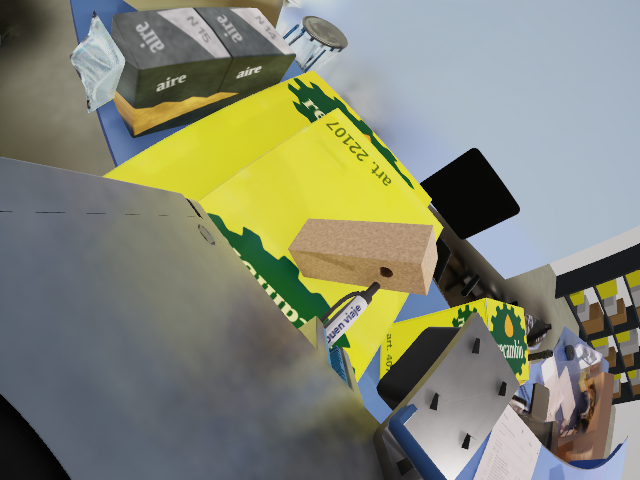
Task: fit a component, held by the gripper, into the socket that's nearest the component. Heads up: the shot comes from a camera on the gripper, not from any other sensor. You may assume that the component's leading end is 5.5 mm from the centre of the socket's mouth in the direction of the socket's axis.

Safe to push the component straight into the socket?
Not yet. Tilt the component's back end 18° to the right, pivoting on its leading end. Shift the component 2 mm to the right and 7 mm nearer to the camera. Then guide it straight in.
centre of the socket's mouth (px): (385, 272)
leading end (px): (377, 284)
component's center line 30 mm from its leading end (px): (343, 319)
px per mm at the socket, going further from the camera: 1.0
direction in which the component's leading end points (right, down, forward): [0.68, -0.55, 0.49]
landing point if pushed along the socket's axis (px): (380, 277)
